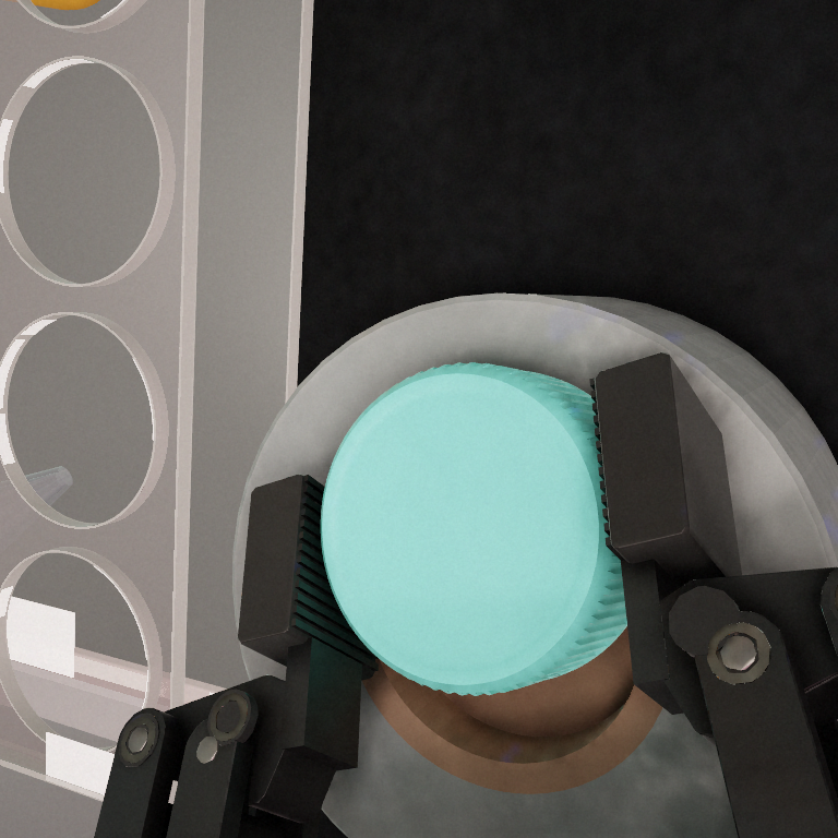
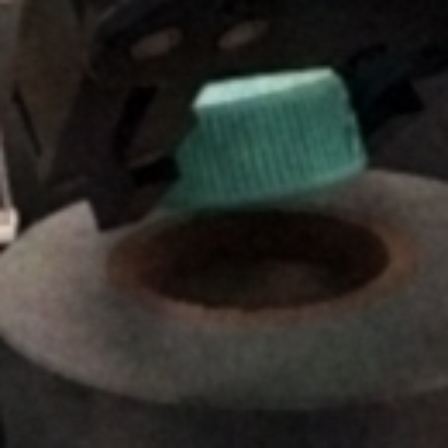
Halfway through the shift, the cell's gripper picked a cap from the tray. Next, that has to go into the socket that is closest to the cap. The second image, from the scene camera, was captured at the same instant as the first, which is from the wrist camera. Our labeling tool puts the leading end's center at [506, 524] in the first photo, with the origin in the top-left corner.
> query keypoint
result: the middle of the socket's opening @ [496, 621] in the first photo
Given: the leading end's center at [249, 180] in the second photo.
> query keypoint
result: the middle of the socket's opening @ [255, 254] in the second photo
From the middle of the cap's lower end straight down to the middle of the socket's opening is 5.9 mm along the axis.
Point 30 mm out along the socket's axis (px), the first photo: [378, 711]
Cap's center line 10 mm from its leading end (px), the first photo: [467, 526]
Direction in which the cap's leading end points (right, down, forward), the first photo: [0.48, 0.07, 0.87]
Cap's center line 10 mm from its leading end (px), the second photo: [233, 115]
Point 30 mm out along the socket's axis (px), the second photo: [224, 43]
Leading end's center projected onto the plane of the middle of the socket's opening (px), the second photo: [255, 218]
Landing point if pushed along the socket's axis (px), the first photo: [524, 514]
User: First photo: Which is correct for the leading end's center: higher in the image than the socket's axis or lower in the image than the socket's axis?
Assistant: Higher
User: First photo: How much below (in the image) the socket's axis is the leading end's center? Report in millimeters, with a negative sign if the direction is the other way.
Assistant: -13.2
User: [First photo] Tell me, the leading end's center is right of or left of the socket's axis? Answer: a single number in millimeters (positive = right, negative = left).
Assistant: 3.4
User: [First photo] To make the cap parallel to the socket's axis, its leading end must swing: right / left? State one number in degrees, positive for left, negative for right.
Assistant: 4
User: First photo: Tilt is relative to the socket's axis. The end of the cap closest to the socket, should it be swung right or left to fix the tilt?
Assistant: It should be swung left.
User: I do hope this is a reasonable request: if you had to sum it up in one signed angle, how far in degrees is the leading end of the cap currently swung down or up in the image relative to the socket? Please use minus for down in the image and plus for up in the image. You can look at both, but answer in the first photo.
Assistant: -10°
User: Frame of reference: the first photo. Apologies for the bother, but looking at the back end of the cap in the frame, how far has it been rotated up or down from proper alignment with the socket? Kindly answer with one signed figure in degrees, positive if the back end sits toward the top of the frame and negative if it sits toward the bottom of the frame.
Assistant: +10°
